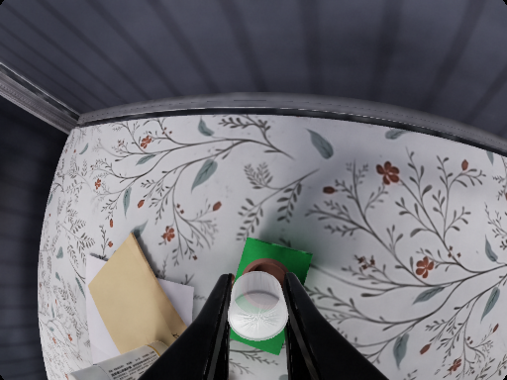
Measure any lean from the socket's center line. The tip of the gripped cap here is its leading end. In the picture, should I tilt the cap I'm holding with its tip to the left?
No
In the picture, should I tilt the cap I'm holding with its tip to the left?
No
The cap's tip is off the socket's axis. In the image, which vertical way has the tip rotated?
Up
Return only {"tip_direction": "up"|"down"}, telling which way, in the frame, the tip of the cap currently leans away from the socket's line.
{"tip_direction": "up"}
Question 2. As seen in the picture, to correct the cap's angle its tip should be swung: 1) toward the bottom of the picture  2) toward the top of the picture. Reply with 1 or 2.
1
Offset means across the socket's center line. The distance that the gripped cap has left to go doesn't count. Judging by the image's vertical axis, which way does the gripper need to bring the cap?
Up
